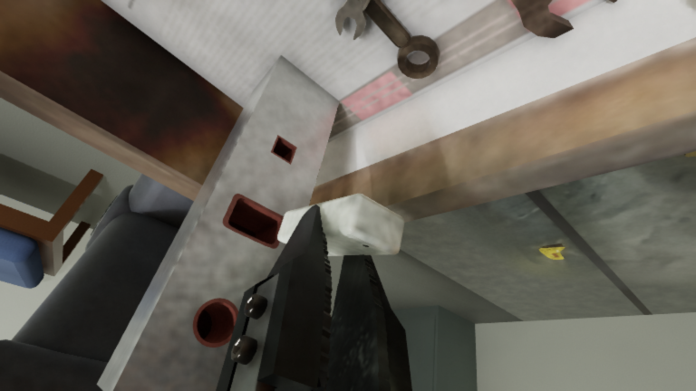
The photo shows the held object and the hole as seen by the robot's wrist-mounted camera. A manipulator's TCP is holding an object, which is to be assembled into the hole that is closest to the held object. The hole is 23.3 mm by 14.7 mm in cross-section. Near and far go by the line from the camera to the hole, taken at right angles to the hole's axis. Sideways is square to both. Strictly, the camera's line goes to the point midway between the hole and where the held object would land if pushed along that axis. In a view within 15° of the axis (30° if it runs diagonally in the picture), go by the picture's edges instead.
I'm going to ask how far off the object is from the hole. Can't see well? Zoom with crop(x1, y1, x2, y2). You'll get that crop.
crop(150, 90, 390, 330)
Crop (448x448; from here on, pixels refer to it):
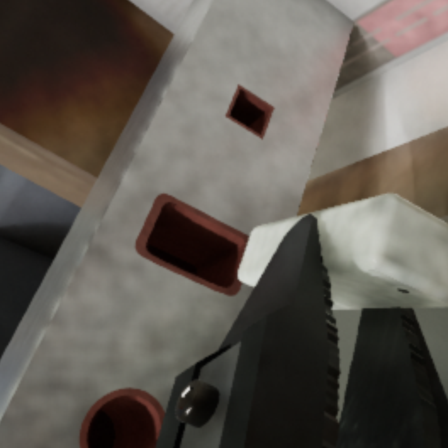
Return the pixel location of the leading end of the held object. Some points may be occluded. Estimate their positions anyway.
(283, 269)
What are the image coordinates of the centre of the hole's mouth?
(198, 245)
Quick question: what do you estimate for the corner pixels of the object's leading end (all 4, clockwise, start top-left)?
(251, 224), (328, 260), (314, 311), (232, 279)
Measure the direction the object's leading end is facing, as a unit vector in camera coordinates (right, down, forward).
[-0.62, 0.16, 0.77]
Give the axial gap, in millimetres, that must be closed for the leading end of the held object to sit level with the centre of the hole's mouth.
21.2 mm
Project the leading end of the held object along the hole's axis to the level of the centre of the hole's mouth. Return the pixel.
(238, 289)
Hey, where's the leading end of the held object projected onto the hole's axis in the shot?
(240, 219)
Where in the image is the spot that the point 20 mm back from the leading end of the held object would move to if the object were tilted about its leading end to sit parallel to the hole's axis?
(336, 245)
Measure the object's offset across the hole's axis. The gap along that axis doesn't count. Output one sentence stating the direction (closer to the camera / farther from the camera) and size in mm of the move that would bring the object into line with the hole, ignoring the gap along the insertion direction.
Move it 3.8 mm closer to the camera.
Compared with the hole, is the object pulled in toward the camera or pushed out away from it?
Pushed out
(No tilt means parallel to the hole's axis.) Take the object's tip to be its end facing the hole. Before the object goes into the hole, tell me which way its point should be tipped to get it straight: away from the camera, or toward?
Toward
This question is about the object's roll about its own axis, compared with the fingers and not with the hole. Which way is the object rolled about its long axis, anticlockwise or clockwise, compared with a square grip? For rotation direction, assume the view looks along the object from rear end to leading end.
anticlockwise
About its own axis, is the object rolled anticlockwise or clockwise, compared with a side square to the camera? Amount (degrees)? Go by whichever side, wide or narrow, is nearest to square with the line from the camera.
27 deg clockwise
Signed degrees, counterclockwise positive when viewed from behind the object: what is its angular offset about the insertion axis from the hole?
+4
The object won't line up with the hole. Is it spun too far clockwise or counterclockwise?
It's spun 4° too far counterclockwise.
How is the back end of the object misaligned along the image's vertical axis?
Tilted down
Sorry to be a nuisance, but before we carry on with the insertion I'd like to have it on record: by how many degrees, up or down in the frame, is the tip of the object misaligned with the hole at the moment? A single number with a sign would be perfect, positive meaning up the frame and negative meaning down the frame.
+8°
